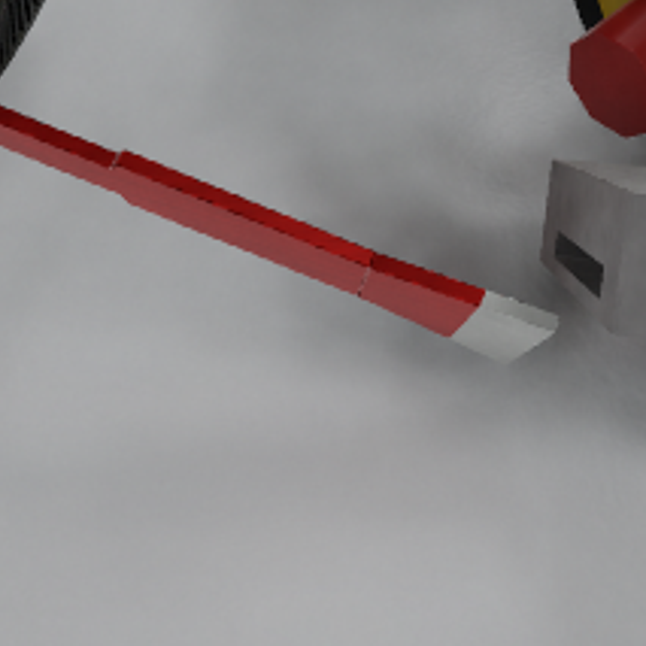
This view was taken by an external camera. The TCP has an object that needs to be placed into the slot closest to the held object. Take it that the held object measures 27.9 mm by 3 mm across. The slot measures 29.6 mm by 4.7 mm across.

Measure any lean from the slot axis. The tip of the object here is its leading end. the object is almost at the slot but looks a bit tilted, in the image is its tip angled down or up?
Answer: its tip is angled down.

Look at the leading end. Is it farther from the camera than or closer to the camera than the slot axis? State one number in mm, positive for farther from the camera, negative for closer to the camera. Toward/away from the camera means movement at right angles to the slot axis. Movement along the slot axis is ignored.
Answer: 15.1

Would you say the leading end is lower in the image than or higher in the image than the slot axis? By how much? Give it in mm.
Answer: Lower, 13.5 mm

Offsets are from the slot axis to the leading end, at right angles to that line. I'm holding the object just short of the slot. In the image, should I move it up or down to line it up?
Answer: up

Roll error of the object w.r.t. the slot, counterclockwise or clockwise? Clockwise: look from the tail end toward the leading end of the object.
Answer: Counterclockwise
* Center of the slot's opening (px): (576, 261)
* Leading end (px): (532, 342)
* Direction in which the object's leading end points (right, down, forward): [0.92, 0.38, 0.04]
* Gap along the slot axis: 2.7 mm
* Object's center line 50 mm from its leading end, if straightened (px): (231, 320)
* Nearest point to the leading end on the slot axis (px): (558, 259)
